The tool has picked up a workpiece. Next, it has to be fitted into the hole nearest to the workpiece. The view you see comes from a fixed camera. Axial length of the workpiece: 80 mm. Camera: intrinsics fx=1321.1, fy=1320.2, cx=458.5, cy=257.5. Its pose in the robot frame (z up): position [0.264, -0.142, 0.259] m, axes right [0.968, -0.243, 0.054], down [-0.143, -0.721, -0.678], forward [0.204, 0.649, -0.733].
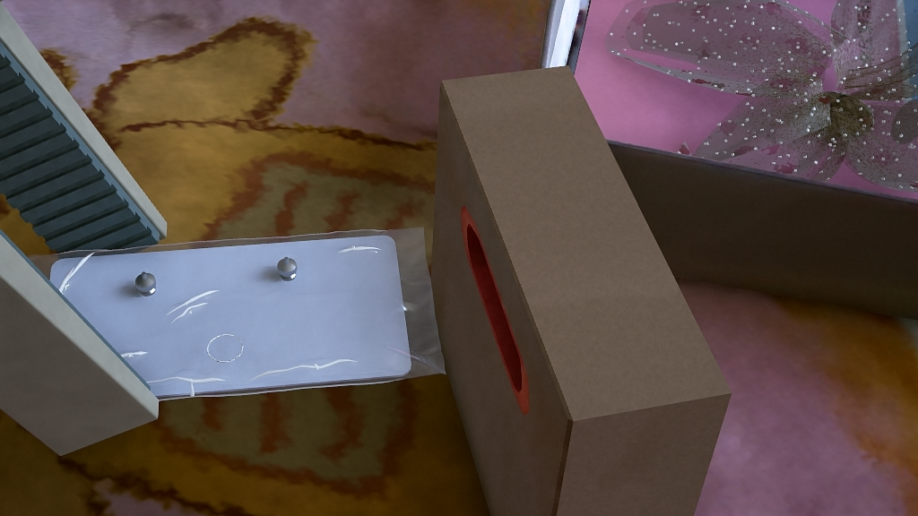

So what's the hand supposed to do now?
Swing the workpiece's back end 4° down in the image and 6° toward the camera, pivoting on its leading end. Shift the workpiece 3 mm down in the image. Then guide it straight in.
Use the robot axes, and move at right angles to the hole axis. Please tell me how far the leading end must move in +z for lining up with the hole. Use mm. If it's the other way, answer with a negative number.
-2
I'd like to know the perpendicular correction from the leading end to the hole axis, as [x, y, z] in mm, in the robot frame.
[0.0, -2.2, -1.6]
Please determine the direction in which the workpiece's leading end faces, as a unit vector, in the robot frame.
[0.99, -0.12, 0.02]
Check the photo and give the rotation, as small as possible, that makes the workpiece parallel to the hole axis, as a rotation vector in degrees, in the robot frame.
[0, 1, 7]
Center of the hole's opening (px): x=493, y=303
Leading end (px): x=434, y=298
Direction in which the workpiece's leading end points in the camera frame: [0.99, -0.07, 0.11]
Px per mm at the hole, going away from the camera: 1.1
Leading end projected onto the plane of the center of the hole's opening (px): x=490, y=289
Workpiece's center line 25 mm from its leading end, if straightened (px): x=307, y=317
